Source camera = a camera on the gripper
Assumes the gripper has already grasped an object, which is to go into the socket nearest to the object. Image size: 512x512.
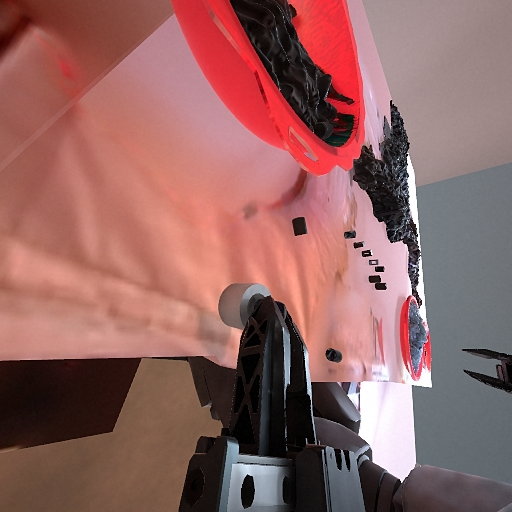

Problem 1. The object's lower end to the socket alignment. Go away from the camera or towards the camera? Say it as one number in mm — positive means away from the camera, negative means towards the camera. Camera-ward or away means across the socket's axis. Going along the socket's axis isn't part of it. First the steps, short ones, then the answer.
Leading end at (260, 308), socket at (257, 307)
Gap along the axis ≈ 1.2 mm
Pushed straight in, it lands at (259, 308)
Its miss has a component of 2.1 px away from the camera
Scale that way ≈ 0.96 px/mm
Offset = 2.1 / 0.96 = 2.2 mm
So: -2.2
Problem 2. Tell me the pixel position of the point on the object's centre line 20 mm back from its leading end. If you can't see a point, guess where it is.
(282, 313)
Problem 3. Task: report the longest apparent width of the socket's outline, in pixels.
29 px
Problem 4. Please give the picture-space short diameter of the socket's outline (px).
20 px
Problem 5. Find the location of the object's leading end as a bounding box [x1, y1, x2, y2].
[253, 298, 267, 319]
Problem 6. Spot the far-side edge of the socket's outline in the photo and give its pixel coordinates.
(267, 308)
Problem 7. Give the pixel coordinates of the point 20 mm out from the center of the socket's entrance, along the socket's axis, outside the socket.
(279, 310)
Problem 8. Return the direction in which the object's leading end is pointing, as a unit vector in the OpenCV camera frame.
[-0.69, 0.03, 0.72]
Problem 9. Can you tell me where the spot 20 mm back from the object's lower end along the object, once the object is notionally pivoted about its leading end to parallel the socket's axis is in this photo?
(282, 311)
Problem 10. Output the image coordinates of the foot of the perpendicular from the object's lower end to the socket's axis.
(258, 307)
